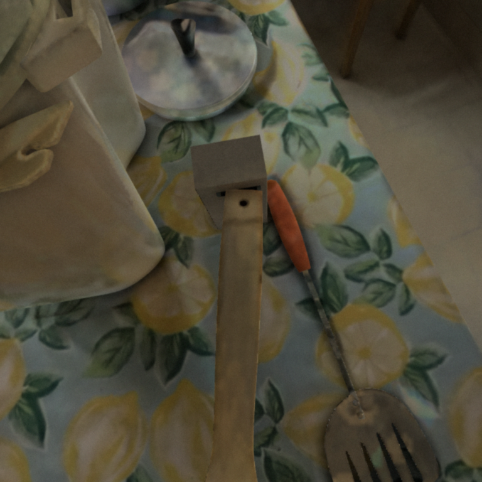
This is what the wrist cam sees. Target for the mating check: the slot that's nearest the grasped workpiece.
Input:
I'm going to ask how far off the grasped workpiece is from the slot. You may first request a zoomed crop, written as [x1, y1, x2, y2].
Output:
[160, 160, 320, 320]
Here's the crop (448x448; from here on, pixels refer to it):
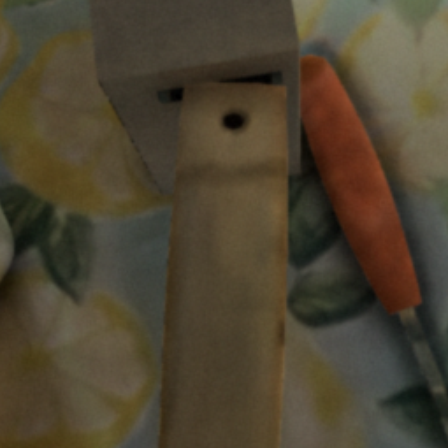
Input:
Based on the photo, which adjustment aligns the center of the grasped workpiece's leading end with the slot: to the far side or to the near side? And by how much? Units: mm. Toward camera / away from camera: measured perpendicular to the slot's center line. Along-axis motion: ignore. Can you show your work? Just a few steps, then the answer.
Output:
Leading end at [233, 88], slot at [220, 88]
Gap along the axis ≈ 2.8 mm
Pushed straight in, it lands at [232, 78]
Its miss has a component of 7.9 px to the near side
Scale that way ≈ 1.59 px/mm
Offset = 7.9 / 1.59 = 5.0 mm
So: 5.0 mm to the far side
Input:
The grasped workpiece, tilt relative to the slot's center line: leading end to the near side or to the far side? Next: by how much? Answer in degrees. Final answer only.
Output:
16 degrees to the far side
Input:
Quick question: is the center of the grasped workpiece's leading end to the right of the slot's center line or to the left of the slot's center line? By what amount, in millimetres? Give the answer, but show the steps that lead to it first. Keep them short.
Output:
Leading end at [233, 88], slot at [220, 88]
Gap along the axis ≈ 2.8 mm
Pushed straight in, it lands at [232, 78]
Its miss has a component of 13.3 px right
Scale that way ≈ 3.83 px/mm
Offset = 13.3 / 3.83 = 3.5 mm
So: 3.5 mm right
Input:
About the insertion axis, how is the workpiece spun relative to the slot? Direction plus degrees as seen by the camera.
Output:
CW 5°
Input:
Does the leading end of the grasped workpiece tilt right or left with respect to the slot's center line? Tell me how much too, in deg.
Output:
8 degrees right
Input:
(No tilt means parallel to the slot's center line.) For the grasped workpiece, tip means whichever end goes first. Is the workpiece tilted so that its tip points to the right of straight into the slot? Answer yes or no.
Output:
yes
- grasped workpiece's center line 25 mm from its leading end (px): [230, 168]
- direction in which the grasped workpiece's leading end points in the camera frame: [0.03, -0.86, 0.51]
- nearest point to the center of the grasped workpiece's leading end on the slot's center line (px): [221, 98]
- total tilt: 18 degrees
